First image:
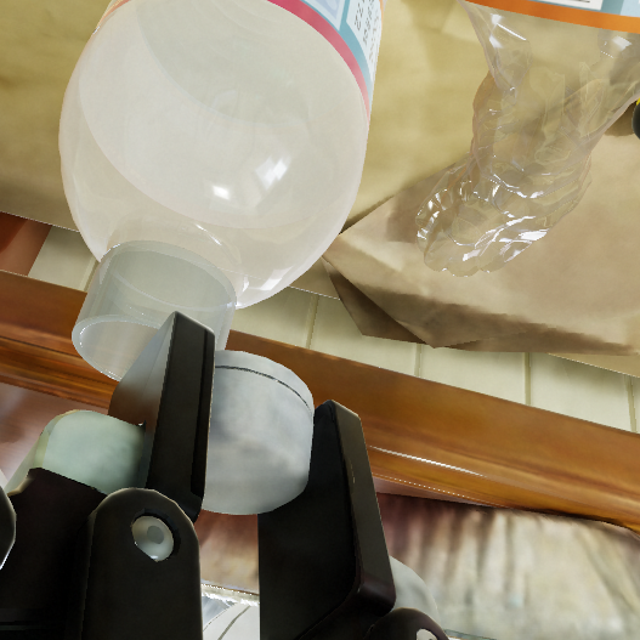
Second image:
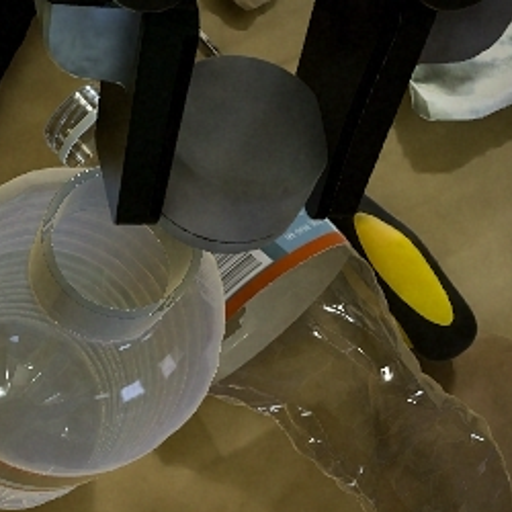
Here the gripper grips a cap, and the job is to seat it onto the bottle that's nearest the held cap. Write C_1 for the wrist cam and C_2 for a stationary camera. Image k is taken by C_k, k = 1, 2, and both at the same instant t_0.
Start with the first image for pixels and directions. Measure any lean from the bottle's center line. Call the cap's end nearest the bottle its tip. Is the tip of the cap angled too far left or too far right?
Too far left

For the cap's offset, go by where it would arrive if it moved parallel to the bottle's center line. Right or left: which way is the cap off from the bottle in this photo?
It's off to the right.

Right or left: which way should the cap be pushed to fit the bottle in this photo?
It should be pushed to the left.

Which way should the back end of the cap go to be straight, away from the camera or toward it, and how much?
Away from the camera, 11 degrees.

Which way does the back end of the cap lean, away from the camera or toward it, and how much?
Toward the camera, 11 degrees.
